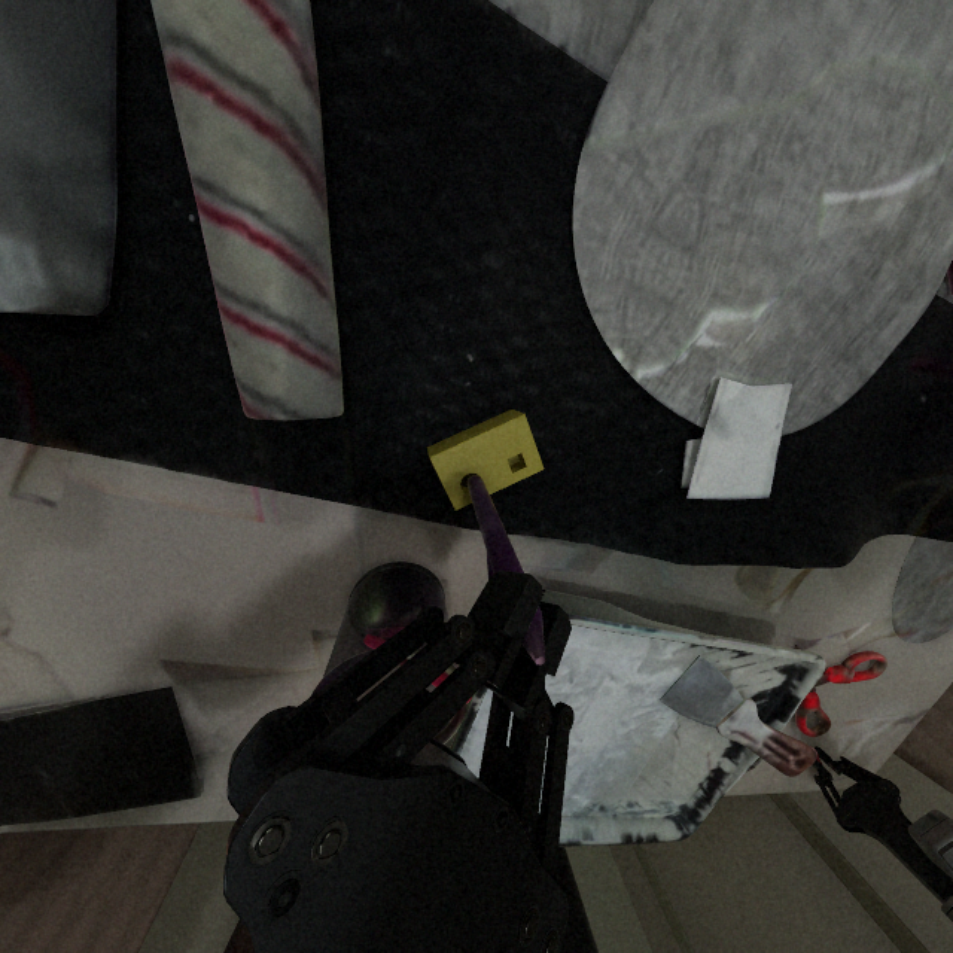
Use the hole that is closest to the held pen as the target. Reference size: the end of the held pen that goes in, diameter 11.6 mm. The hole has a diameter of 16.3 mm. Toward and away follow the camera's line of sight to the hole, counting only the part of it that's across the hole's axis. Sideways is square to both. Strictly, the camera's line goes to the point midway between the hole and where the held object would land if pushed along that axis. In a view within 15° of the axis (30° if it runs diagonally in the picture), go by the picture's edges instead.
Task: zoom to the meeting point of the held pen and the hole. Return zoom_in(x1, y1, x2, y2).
zoom_in(380, 390, 530, 540)
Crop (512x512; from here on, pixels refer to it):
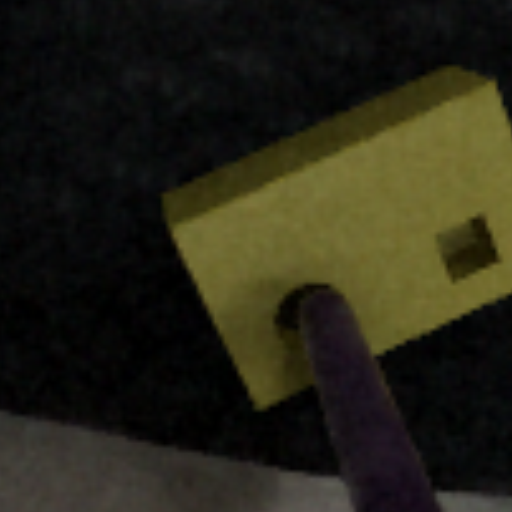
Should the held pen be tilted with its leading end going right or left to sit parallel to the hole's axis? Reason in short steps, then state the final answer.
Leading end at (323, 311)
50 mm back along its center line: (361, 421)
If it were straight, that would be at (381, 410)
The difference has a component of 22.6 px left
At about 6.25 px/mm, that's 22.6 / 6.25 = 3.6 mm
Its tail end leans asin(3.6 / 50) = 4° that way, so its leading end points right
Answer: left
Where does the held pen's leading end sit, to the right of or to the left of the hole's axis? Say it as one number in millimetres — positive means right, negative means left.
2.7
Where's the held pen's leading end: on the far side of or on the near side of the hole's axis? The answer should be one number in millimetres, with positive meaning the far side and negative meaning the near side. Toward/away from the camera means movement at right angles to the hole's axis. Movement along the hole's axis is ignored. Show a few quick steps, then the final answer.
Leading end at (323, 311), hole at (313, 320)
Gap along the axis ≈ 1.6 mm
Pushed straight in, it lands at (322, 308)
Its miss has a component of 5.5 px to the near side
Scale that way ≈ 4.55 px/mm
Offset = 5.5 / 4.55 = 1.2 mm
Answer: -1.2
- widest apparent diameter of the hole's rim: 80 px
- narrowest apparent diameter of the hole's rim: 72 px
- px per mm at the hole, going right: 4.9
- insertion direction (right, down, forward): [-0.19, -0.30, 0.93]
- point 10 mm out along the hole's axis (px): (322, 336)
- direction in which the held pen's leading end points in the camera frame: [-0.12, -0.34, 0.93]
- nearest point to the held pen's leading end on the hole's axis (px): (314, 322)
